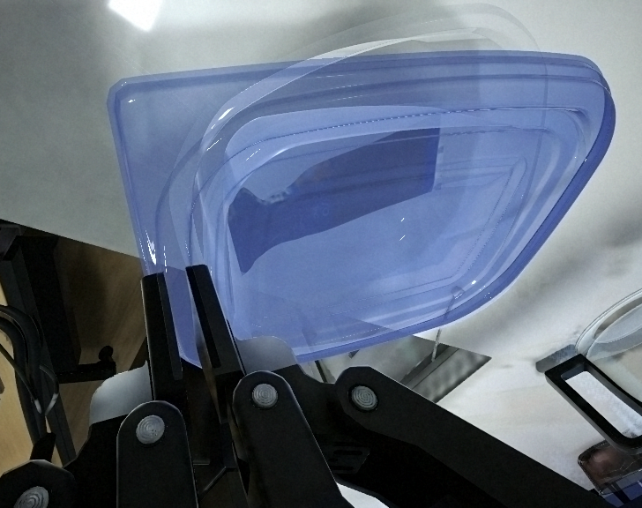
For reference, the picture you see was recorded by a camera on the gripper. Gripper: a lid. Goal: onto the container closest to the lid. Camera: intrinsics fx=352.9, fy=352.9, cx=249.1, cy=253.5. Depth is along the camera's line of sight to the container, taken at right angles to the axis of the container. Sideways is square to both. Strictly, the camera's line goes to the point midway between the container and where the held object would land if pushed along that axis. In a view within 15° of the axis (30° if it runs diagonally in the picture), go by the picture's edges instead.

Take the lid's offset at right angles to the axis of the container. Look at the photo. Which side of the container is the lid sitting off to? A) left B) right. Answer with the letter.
A
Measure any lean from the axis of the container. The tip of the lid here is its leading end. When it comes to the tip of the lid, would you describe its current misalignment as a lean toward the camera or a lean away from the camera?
Toward
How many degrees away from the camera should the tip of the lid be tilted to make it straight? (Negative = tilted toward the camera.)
6.0°
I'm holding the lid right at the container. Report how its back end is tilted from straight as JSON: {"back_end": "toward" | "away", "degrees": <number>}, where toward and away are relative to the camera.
{"back_end": "away", "degrees": 6.0}
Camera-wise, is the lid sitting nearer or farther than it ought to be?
nearer
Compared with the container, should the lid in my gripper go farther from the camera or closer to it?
It should go farther from the camera.
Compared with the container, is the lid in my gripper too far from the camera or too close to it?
It's too close to the camera.
